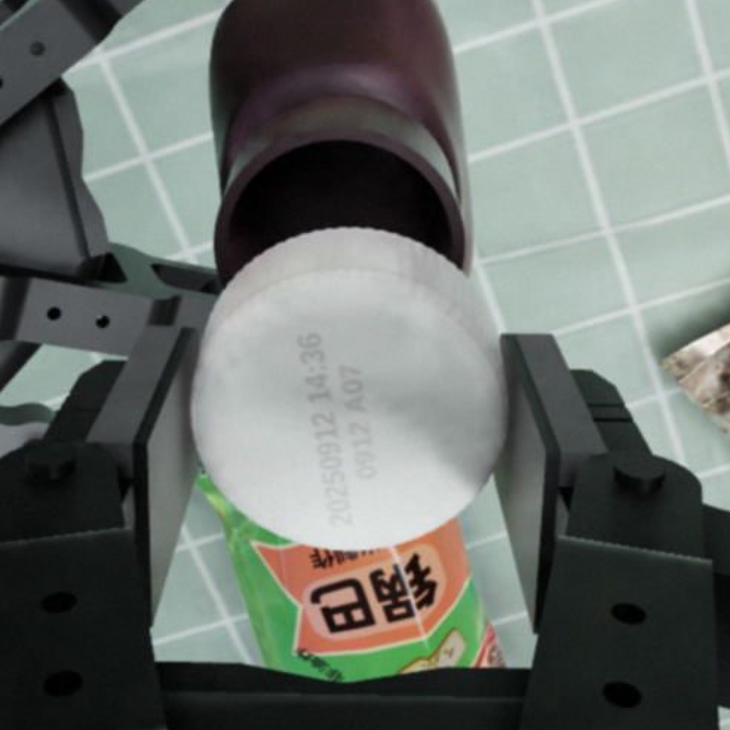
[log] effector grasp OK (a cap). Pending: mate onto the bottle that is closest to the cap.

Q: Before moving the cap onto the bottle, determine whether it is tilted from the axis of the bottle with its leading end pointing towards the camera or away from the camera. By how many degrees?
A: 2° towards

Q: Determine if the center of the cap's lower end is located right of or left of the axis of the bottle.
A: Right

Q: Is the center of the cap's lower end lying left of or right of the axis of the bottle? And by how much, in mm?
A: 2.0 mm right

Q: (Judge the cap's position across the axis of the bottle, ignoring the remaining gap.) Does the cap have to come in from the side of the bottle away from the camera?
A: Yes

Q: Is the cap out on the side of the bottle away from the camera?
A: Yes

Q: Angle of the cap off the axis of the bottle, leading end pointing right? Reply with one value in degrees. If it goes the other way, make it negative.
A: 1

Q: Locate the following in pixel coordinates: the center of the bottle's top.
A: x=339, y=247

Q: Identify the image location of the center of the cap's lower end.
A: x=351, y=363

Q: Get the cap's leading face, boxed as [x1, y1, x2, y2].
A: [202, 225, 499, 488]

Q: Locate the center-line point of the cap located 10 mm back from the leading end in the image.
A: x=349, y=400

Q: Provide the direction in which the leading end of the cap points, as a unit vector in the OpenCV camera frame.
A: [0.01, -0.35, 0.94]

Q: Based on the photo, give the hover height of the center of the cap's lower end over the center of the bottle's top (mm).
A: 3.4

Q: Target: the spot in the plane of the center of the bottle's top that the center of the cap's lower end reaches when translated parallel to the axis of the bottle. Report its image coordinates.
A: x=351, y=351
